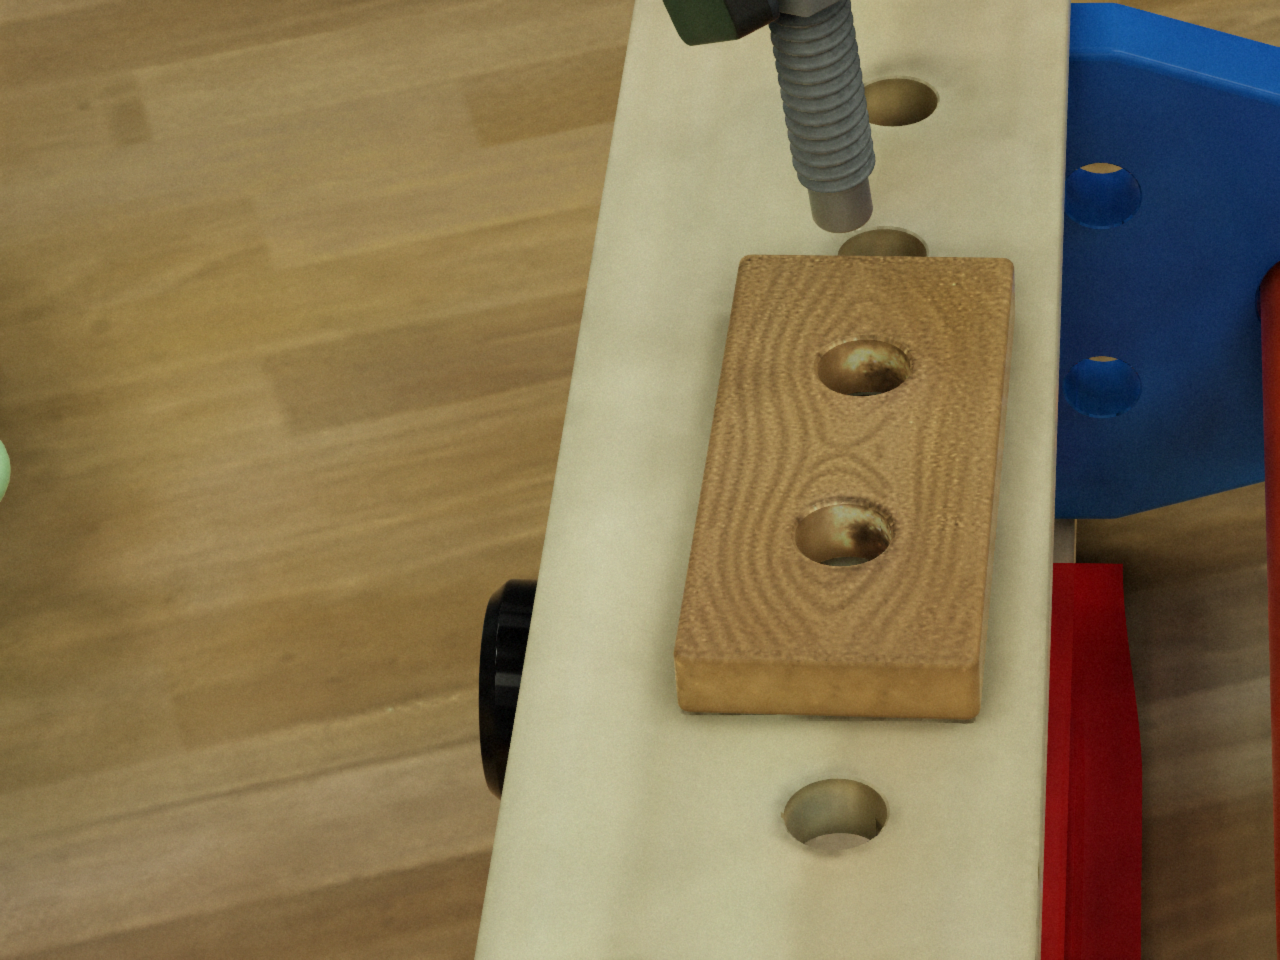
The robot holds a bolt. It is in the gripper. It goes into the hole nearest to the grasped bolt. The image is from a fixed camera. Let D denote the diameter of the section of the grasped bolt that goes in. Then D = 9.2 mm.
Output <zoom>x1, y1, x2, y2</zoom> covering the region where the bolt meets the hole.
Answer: <zoom>490, 0, 1100, 610</zoom>
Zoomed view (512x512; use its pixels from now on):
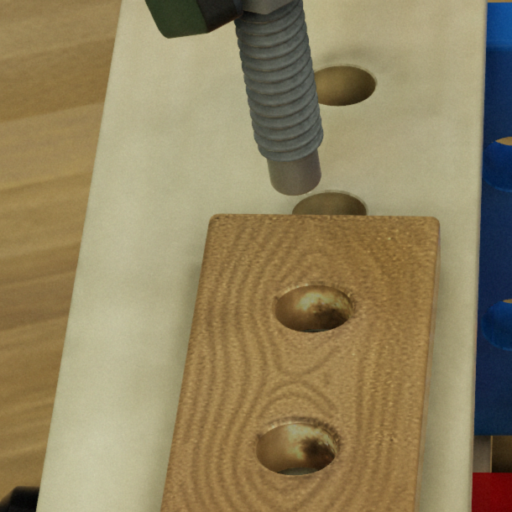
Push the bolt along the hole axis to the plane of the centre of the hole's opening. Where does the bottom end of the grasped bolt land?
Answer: [302, 303]
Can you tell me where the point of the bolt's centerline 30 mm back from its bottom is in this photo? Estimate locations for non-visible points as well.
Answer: [272, 38]
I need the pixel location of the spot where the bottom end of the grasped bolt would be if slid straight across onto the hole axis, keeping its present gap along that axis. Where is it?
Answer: [307, 182]
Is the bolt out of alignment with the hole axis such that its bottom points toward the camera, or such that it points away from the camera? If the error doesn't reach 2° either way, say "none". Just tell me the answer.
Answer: Away
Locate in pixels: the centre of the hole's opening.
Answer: [313, 306]
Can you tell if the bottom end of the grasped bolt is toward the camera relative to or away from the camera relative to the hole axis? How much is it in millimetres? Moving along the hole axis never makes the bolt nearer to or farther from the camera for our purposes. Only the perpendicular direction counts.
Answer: Away, 0.9 mm
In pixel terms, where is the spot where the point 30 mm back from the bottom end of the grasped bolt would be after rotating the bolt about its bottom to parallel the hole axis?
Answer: [288, 27]
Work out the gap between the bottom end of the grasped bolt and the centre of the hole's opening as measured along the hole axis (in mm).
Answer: 25.7 mm
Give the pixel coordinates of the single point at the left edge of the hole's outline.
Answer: [274, 308]
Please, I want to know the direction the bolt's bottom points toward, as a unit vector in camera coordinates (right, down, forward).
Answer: [0.16, 0.71, 0.69]
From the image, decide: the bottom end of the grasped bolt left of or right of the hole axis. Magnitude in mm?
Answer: Left, 1.8 mm
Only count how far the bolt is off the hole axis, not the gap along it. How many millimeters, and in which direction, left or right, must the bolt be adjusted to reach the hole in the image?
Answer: 1.8 mm, right
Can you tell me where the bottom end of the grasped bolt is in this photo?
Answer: [296, 180]
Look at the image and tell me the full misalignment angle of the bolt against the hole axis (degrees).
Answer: 7°
